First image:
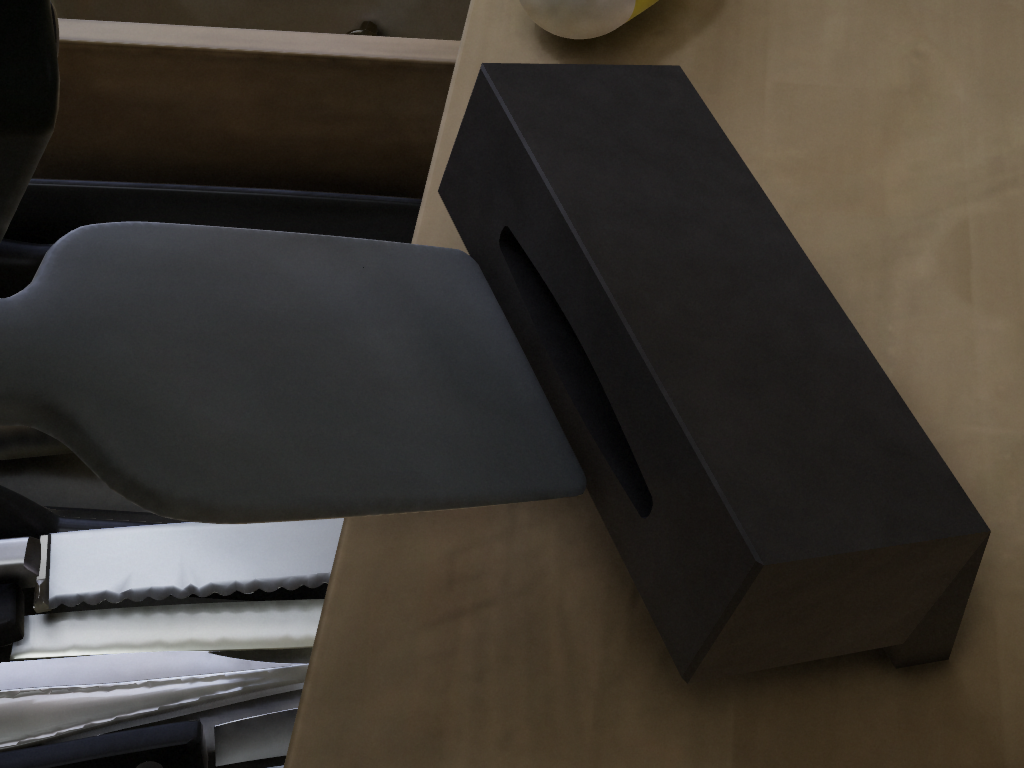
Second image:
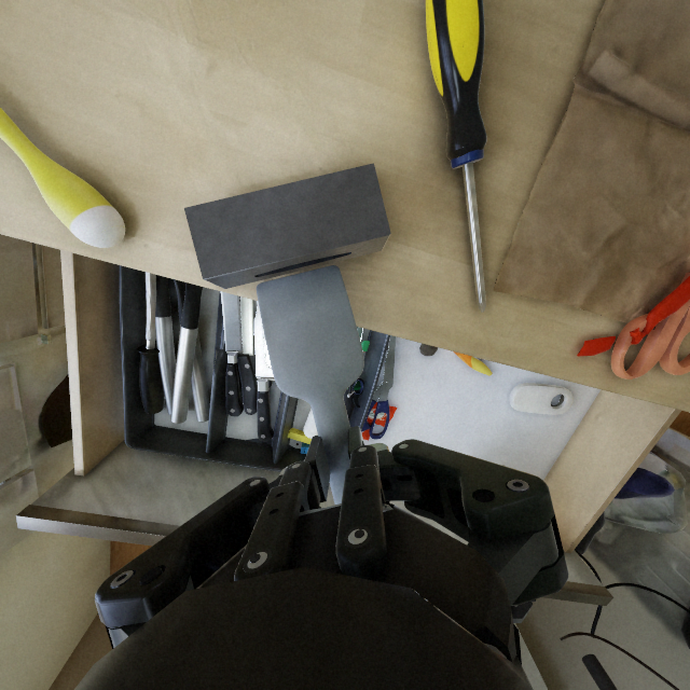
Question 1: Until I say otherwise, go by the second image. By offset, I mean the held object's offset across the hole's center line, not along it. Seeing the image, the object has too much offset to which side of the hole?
The left

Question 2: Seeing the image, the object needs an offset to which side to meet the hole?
The right

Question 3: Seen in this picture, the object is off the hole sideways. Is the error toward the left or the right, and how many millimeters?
Toward the left, 5.5 mm

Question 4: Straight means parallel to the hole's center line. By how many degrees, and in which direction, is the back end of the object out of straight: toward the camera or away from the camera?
6°, toward the camera

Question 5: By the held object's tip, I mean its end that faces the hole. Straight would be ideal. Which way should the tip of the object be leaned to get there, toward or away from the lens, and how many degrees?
Toward the lens, 6°

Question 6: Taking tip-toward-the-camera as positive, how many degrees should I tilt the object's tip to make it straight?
6 degrees

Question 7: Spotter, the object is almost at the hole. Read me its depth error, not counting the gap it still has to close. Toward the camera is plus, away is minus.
-6.9 mm

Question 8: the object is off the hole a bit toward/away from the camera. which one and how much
away, 6.9 mm
